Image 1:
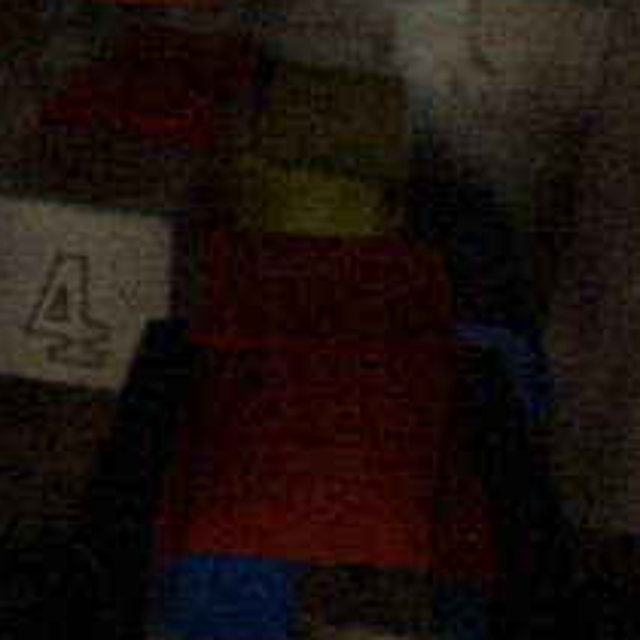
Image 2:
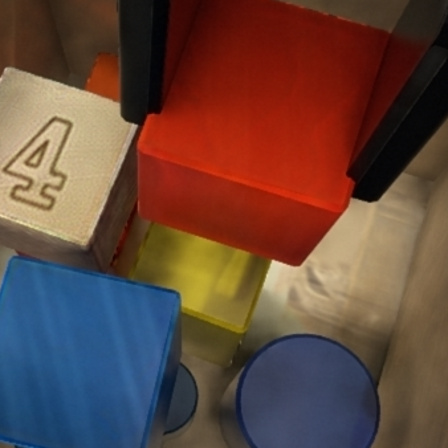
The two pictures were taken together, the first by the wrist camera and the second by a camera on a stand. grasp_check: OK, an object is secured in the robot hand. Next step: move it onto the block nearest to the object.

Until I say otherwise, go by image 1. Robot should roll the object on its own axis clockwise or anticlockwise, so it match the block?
clockwise
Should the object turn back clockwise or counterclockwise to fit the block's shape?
clockwise
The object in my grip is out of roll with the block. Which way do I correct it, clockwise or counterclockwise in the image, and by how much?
Clockwise, by 3.0°.
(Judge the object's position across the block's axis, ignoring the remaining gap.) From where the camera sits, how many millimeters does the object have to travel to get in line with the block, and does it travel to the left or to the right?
3.0 mm, to the left
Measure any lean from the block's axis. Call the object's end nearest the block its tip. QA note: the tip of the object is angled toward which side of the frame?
Left
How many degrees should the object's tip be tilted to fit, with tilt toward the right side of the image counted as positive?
3.0°
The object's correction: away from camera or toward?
Away from the camera.
